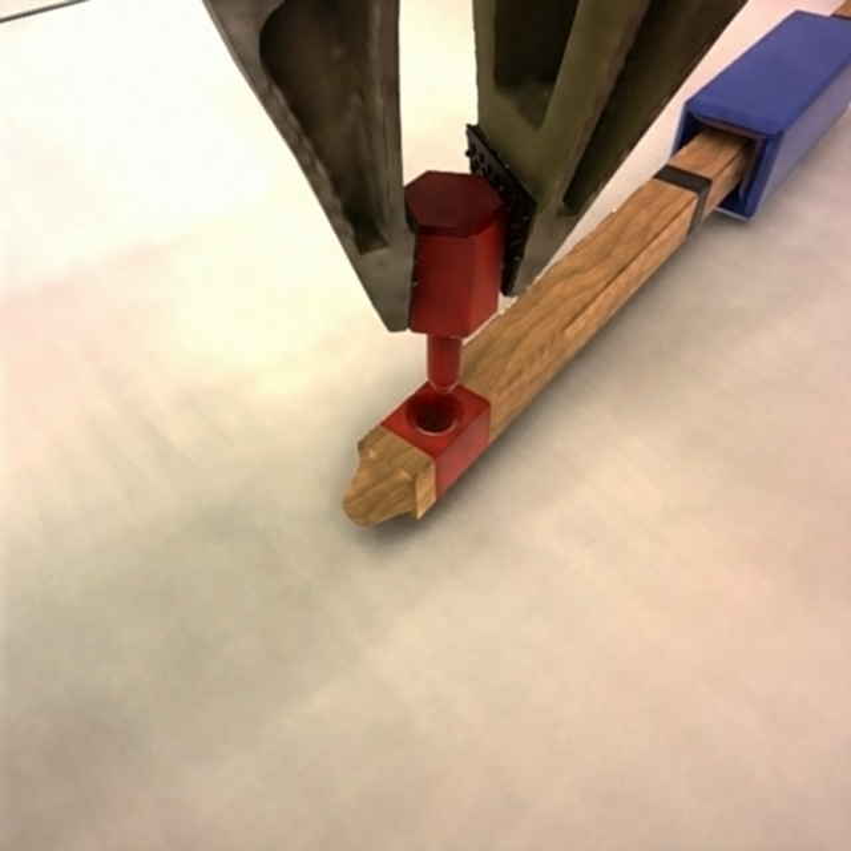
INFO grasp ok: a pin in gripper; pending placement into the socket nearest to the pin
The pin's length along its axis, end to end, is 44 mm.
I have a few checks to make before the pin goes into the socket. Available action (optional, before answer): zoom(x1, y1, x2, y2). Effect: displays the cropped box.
zoom(350, 270, 580, 500)
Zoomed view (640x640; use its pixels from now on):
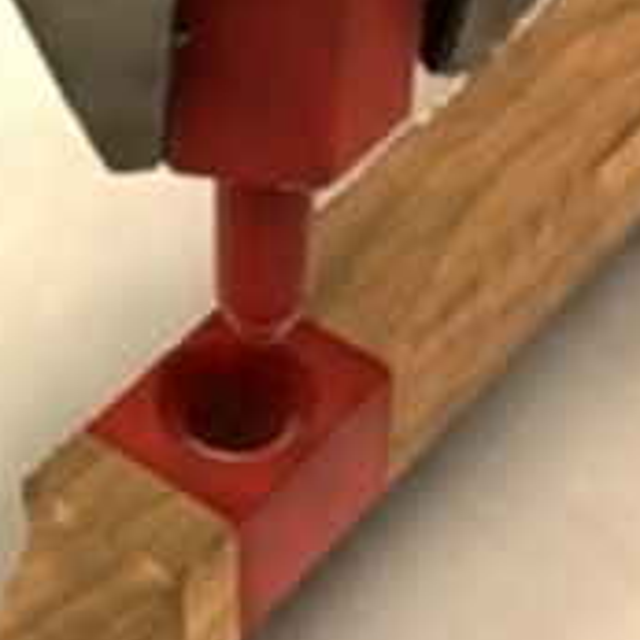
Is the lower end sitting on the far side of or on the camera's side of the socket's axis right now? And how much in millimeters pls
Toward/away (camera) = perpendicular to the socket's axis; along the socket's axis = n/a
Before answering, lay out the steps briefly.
Lower end at (261, 333), socket at (236, 395)
Gap along the axis ≈ 9.8 mm
Pushed straight in, it lands at (261, 421)
Its miss has a component of 25.6 px towards the camera
Scale that way ≈ 9.75 px/mm
Offset = 25.6 / 9.75 = 2.6 mm
=> Camera's side, 2.6 mm
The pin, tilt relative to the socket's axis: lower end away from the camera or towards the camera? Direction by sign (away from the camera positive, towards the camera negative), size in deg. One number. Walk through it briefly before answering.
If it were straight, the pin would be seen about 43° from end-on
It's seen about 42° from end-on
Its top leans 43 - 42 = 1° towards the camera, so its lower end points away from the camera
=> +1
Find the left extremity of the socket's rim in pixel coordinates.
(162, 396)
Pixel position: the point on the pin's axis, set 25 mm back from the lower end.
(267, 67)
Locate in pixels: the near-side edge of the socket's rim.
(236, 453)
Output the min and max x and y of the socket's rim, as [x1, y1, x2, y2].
[162, 342, 310, 452]
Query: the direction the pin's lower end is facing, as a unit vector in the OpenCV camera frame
[0.00, 0.63, 0.77]
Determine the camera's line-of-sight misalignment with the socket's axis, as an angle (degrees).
41°
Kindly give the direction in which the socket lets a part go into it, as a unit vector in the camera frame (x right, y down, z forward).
[0.02, 0.65, 0.76]
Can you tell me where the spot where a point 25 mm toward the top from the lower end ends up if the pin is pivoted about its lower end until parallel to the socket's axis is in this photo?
(260, 63)
